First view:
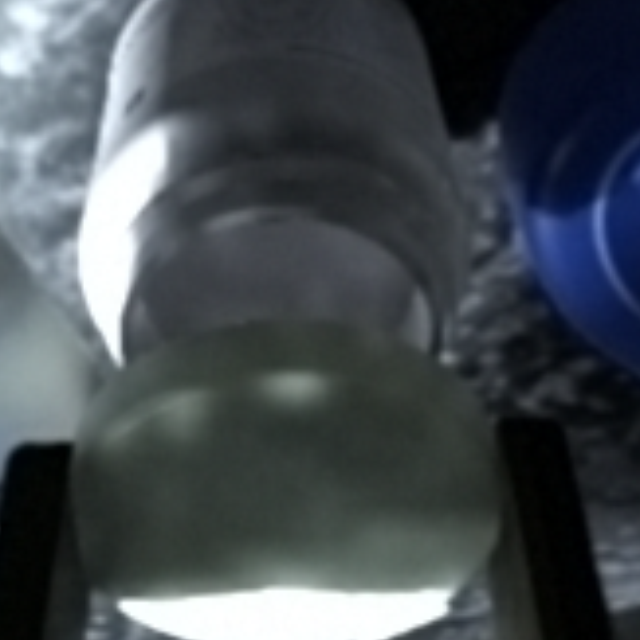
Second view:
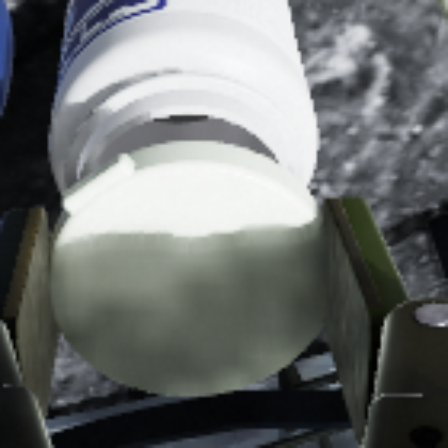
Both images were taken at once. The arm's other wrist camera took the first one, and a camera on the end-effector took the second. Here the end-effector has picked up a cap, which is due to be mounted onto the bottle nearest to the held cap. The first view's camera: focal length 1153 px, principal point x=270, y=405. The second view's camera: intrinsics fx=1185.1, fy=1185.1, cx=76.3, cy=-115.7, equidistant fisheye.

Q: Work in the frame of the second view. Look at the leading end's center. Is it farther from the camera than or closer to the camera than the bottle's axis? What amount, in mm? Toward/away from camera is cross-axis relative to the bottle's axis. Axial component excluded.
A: Closer, 1.6 mm
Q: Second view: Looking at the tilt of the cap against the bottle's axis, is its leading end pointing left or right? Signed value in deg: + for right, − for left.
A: 1
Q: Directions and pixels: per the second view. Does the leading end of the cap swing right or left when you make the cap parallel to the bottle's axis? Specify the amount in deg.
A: Left, 1°
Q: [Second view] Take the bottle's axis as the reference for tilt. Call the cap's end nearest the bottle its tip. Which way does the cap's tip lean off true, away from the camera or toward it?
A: Away
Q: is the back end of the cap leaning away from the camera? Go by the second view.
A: no
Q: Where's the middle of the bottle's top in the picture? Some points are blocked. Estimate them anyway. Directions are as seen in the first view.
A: x=280, y=345
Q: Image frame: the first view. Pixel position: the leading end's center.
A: x=282, y=473
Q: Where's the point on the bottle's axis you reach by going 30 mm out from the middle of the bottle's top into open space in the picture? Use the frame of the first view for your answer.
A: x=287, y=544
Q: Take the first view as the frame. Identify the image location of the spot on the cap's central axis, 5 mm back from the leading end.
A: x=284, y=511
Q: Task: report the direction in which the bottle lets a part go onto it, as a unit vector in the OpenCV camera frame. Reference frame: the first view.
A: [-0.01, -0.67, 0.74]
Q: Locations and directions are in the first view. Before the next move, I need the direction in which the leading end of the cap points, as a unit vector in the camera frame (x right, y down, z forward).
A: [-0.03, -0.72, 0.69]
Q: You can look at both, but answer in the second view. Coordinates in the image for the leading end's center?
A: x=190, y=261
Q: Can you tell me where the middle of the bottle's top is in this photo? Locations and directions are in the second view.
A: x=185, y=200
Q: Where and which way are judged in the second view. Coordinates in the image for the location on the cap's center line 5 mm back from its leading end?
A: x=191, y=280
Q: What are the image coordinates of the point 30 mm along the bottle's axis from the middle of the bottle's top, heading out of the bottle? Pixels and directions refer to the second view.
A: x=191, y=316
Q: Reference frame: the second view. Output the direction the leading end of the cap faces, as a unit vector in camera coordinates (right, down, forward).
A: [0.07, -0.28, 0.96]
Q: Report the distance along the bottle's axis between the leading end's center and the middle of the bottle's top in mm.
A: 19.0 mm
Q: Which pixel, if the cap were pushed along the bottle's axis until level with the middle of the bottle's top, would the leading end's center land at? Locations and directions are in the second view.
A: x=186, y=192
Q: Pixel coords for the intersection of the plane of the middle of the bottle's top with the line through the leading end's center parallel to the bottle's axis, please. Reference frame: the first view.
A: x=279, y=356
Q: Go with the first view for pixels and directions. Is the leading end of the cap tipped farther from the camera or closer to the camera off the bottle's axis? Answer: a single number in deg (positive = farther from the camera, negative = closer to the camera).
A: -4
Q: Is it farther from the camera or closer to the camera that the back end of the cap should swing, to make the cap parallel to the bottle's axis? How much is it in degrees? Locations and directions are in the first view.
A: Closer, 4°
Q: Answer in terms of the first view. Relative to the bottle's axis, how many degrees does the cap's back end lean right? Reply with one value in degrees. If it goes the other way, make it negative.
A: 1
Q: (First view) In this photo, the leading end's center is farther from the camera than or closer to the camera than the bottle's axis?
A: Farther
